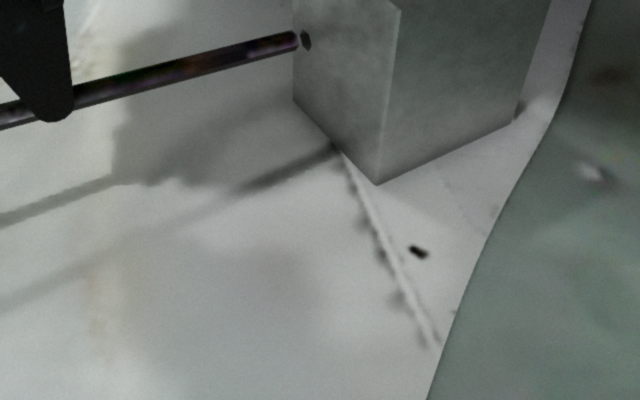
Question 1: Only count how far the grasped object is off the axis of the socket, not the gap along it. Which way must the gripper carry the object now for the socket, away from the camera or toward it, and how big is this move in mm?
Away from the camera, 1.3 mm.

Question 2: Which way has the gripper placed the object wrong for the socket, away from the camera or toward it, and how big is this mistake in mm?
Toward the camera, 1.3 mm.

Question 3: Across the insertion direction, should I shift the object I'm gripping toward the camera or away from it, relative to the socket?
I should shift it away from the camera.

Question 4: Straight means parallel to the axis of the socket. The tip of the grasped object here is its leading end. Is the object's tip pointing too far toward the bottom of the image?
Yes

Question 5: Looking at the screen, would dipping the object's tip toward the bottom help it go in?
No

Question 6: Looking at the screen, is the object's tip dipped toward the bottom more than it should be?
Yes

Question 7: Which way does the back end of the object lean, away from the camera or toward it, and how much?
Toward the camera, 3 degrees.

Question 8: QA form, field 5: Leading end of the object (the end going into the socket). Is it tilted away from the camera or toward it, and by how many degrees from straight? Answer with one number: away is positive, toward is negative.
3°

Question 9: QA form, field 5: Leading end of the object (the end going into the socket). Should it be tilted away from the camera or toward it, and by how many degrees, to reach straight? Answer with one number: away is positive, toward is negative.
-3°

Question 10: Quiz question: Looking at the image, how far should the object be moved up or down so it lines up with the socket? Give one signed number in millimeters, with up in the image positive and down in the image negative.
-1.0 mm

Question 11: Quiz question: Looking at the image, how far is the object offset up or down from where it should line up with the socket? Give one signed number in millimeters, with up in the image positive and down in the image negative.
+1.0 mm

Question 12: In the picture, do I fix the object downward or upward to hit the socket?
Fix it downward in the picture.
